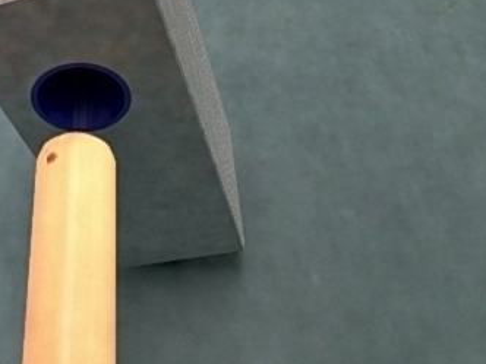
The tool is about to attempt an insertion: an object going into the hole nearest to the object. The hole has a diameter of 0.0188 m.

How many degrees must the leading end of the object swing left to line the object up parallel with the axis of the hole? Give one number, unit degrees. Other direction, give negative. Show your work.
Leading end at (76, 142)
30 mm back along its center line: (71, 288)
If it were straight, that would be at (71, 281)
The difference has a component of 0.9 px right
At about 5.91 px/mm, that's 0.9 / 5.91 = 0.2 mm
Its tail end leans asin(0.2 / 30) = 0° that way
Answer: 0
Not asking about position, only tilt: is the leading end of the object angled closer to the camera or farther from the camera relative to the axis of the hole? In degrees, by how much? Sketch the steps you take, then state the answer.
If it were straight, the object would be seen about 51° from end-on
It's seen about 56° from end-on
Its tail end leans 56 - 51 = 5° farther from the camera, so its leading end points closer to the camera
Answer: 5 deg closer
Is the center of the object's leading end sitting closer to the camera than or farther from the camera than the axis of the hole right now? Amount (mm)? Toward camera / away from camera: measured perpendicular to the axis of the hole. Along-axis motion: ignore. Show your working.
Leading end at (76, 142), hole at (80, 99)
Gap along the axis ≈ 16.2 mm
Pushed straight in, it lands at (79, 81)
Its miss has a component of 17.6 px closer to the camera
Scale that way ≈ 3.31 px/mm
Offset = 17.6 / 3.31 = 5.3 mm
Answer: 5.3 mm closer
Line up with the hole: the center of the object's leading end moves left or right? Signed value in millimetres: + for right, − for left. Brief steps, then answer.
Leading end at (76, 142), hole at (80, 99)
Gap along the axis ≈ 16.2 mm
Pushed straight in, it lands at (79, 81)
Its miss has a component of 2.0 px left
Scale that way ≈ 4.75 px/mm
Offset = 2.0 / 4.75 = 0.4 mm
Answer: 0.4
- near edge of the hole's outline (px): (82, 67)
